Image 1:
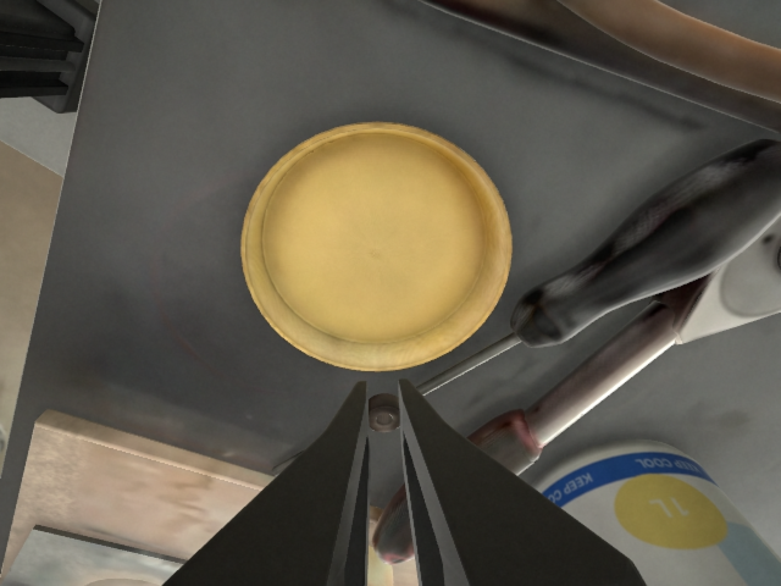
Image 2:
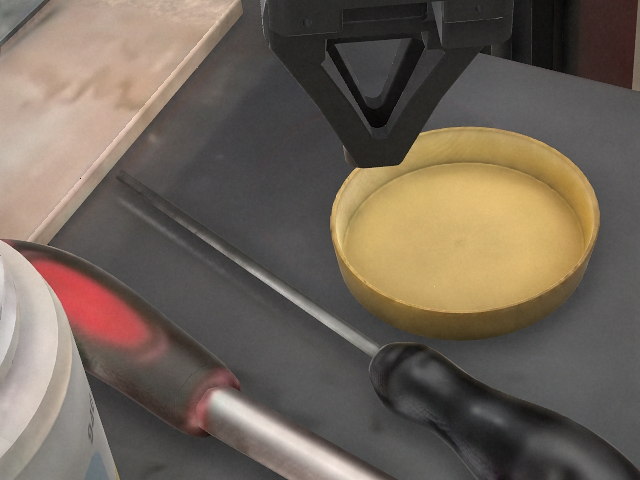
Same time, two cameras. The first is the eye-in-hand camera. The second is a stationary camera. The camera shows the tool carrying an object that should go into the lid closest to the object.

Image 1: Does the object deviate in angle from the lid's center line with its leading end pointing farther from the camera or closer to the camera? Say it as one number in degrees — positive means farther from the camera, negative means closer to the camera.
-1.9
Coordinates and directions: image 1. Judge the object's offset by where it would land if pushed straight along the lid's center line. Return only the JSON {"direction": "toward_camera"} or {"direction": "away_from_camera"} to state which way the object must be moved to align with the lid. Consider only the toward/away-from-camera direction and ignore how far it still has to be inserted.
{"direction": "toward_camera"}
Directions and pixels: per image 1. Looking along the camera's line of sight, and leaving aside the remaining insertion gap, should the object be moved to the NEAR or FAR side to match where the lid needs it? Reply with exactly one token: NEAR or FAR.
NEAR
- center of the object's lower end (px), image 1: (383,405)
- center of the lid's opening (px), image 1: (379,268)
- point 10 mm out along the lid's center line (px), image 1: (379,281)
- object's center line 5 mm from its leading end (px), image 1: (384,418)
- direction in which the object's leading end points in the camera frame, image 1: [-0.06, -0.51, 0.86]
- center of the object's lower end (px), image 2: (362,157)
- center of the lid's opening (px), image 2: (463,214)
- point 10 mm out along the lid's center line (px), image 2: (462,192)
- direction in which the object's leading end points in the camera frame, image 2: [0.13, 0.70, 0.71]
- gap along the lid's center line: 31.3 mm
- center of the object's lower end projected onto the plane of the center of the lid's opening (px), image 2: (369,224)
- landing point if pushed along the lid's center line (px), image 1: (380,344)
